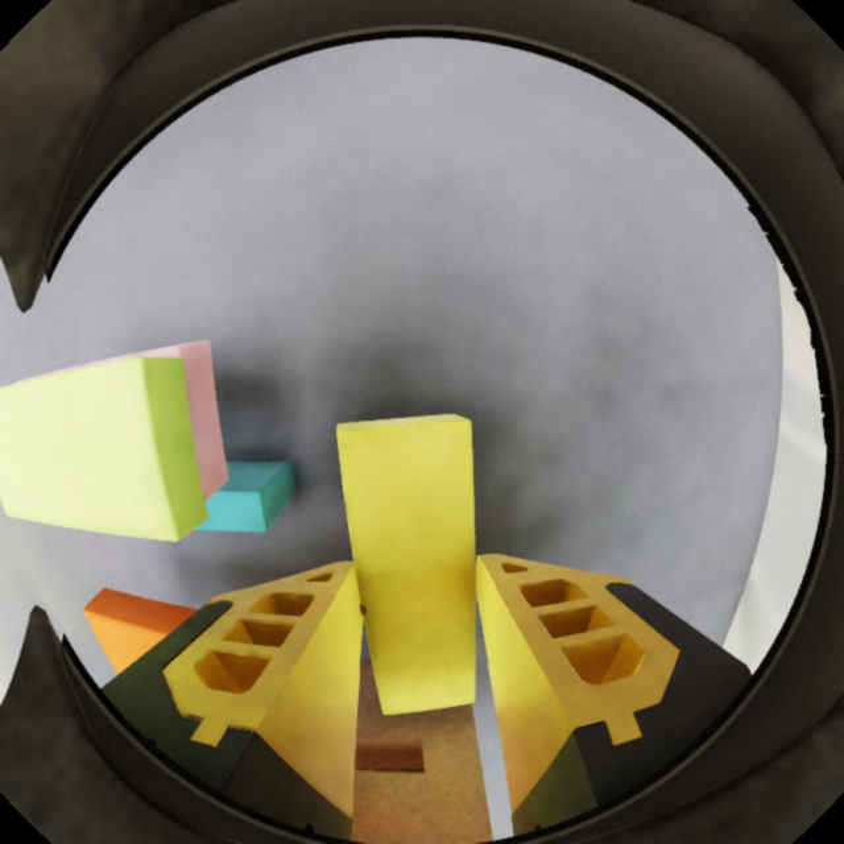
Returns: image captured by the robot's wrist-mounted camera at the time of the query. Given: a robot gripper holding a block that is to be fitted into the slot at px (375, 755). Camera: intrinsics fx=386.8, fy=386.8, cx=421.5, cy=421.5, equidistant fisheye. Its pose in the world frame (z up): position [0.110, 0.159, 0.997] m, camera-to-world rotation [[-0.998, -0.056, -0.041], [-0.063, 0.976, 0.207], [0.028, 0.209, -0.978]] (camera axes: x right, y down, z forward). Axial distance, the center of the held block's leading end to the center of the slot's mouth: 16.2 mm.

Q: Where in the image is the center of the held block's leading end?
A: (426, 700)

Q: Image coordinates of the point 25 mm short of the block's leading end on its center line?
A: (420, 649)

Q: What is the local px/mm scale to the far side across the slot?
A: 2.3

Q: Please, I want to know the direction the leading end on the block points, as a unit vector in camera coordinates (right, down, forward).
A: [0.07, 0.98, 0.16]

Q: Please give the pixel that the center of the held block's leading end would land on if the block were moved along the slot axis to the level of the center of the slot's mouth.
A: (427, 724)

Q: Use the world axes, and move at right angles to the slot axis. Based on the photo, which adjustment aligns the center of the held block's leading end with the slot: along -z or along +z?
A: +z

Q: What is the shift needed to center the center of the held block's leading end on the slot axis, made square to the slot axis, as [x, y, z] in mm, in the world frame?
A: [18.0, 2.0, 13.3]

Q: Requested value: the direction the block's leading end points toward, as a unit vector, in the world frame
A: [-0.13, 0.99, 0.05]

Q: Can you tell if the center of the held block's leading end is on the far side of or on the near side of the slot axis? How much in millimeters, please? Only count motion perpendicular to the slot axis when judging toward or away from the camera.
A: Far side, 10.6 mm

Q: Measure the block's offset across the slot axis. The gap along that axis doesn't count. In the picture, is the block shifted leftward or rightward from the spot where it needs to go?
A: It's shifted rightward.

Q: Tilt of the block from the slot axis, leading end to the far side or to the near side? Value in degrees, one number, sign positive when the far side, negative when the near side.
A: -3

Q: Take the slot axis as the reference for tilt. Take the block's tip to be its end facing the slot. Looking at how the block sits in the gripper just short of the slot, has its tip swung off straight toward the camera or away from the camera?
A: Its tip has swung 3° toward the camera.

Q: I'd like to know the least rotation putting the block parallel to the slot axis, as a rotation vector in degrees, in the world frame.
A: [-3, 0, -1]

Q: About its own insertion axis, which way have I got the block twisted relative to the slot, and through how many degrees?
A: Counterclockwise, through 9 degrees.

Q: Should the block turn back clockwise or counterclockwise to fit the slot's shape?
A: clockwise

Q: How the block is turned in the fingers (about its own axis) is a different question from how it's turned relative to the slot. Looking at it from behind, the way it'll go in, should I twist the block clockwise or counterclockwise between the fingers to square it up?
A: clockwise
